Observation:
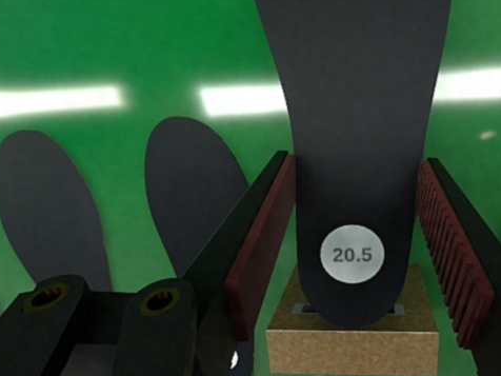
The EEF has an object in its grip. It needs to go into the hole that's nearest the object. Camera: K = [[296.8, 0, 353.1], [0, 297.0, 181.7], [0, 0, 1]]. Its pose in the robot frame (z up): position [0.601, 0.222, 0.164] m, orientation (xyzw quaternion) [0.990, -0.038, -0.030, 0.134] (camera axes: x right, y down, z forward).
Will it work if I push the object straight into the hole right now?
No. Turn the object 3 deg clockwise, as seen from its rear end. Move the object 2.9 mm left and 15.7 mm away from the camera. Then push it straight in.

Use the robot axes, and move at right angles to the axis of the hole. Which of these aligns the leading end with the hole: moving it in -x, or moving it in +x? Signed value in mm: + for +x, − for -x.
-4.2

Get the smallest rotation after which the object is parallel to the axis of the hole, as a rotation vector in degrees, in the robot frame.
[0, 0, -1]

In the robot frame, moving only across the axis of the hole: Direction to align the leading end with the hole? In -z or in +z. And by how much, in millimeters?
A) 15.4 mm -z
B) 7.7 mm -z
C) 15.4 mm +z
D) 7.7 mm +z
A

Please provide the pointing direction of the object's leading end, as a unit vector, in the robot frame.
[-0.04, -1.00, 0.00]

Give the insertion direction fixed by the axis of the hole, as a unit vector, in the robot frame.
[-0.05, -1.00, 0.00]

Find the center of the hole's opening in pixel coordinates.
(348, 308)

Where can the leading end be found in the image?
(354, 323)

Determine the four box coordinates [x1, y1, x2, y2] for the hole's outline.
[300, 304, 395, 313]

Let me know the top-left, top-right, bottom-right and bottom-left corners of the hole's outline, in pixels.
(303, 304), (394, 305), (395, 313), (300, 312)

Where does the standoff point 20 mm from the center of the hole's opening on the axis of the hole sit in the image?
(347, 277)

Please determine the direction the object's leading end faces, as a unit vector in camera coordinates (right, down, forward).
[0.04, 0.96, 0.27]

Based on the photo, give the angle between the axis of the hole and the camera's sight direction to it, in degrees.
52

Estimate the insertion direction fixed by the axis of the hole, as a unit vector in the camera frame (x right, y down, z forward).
[0.03, 0.96, 0.27]

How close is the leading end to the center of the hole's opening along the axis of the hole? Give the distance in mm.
3.6 mm

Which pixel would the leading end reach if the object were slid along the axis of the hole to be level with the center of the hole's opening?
(354, 329)
